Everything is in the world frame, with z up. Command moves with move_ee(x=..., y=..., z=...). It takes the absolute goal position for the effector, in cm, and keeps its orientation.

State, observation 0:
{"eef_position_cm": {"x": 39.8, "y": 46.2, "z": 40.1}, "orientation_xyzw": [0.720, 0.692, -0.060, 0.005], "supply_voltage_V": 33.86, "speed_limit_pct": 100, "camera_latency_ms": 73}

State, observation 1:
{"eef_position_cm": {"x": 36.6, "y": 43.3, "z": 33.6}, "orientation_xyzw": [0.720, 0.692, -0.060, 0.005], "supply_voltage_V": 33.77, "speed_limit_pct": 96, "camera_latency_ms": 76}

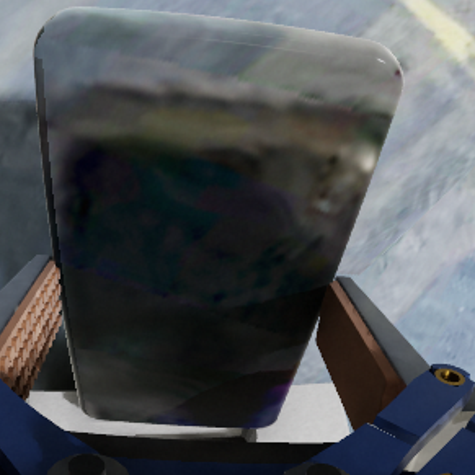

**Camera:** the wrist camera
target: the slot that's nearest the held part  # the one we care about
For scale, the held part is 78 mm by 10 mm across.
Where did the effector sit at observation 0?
{"x": 39.8, "y": 46.2, "z": 40.1}
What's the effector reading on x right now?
36.6
